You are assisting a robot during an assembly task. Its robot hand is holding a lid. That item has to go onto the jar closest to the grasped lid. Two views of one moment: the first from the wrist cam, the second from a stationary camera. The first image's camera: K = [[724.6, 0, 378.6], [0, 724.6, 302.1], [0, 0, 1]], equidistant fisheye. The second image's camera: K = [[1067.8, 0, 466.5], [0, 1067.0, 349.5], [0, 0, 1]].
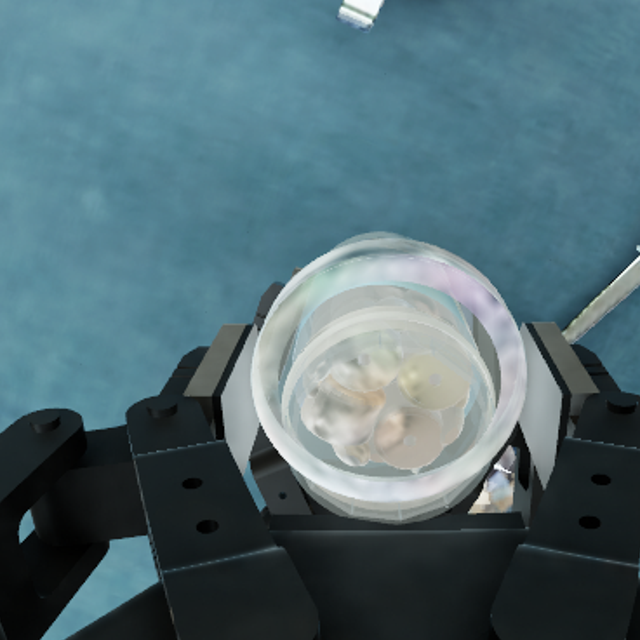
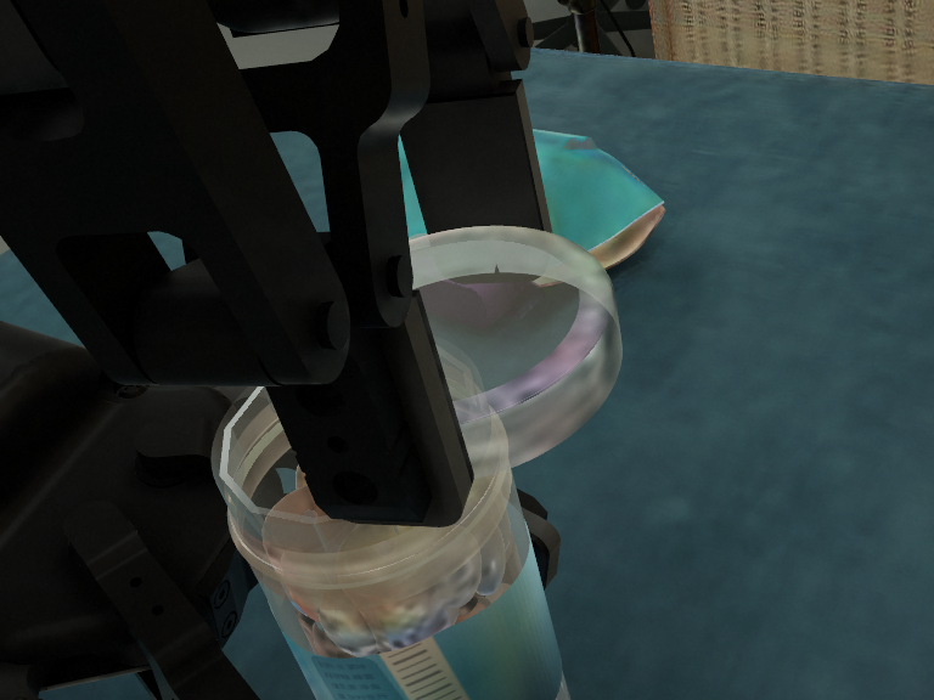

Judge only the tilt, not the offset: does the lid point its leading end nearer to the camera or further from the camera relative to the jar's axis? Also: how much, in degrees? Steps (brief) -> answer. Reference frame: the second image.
Leading end at x=458, y=367
10 mm back along its center line: x=445, y=320
If it were straight, that would be at x=445, y=320
The difference has a component of 0.0 px further from the camera
At about 3.49 px/mm, that's 0.0 / 3.49 = 0.0 mm
Its rear end leans asin(0.0 / 10) = 0° that way
Answer: 0°
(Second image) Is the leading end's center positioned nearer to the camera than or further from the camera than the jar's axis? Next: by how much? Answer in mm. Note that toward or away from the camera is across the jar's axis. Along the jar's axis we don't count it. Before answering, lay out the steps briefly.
The second image: leading end at x=458, y=367, jar at x=345, y=422
The first image: leading end at x=389, y=366, jar at x=394, y=438
Let g be the gap along the axis, d the offset away from the second image's camera, and s the offset to the right in the second image
s ≈ 21.9 mm
In the second image it looks 1.7 mm out along the axis: 0.79 g + 0.62 d - 0.04 s = 1.7
In the first image it looks 0.1 mm across the axis (right is positive): -0.9 d - 0.43 s = 0.1
Solving: g = 11.6 mm, d = -10.6 mm
Answer: 10.6 mm nearer
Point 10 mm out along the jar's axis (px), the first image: x=395, y=460
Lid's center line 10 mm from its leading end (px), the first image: x=390, y=386
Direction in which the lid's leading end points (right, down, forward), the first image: [-0.01, -0.32, 0.95]
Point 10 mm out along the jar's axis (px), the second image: x=329, y=380
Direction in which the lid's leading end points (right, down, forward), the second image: [0.21, 0.78, 0.59]
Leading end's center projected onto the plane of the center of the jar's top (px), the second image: x=473, y=417
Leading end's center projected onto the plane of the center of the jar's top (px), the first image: x=387, y=345
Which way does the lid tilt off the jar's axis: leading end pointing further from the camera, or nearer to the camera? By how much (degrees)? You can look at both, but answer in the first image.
0°
